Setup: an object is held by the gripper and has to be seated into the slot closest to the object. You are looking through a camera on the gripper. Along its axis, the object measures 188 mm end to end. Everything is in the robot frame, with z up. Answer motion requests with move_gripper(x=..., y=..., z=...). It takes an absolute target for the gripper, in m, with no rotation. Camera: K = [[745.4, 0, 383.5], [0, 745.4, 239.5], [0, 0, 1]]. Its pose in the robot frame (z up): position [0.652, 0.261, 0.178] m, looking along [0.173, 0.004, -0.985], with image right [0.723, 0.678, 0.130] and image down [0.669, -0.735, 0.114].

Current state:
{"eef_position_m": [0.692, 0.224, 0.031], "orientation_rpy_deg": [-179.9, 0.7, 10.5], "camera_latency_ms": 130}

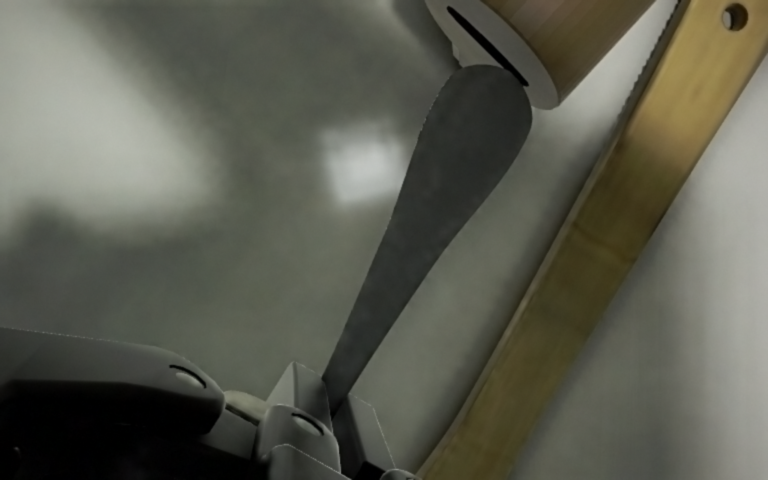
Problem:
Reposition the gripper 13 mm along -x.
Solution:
move_gripper(x=0.679, y=0.224, z=0.031)
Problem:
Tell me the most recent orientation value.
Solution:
[-179.9, 0.7, 10.5]
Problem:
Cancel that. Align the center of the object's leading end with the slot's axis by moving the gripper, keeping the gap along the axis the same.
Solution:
move_gripper(x=0.686, y=0.224, z=0.017)
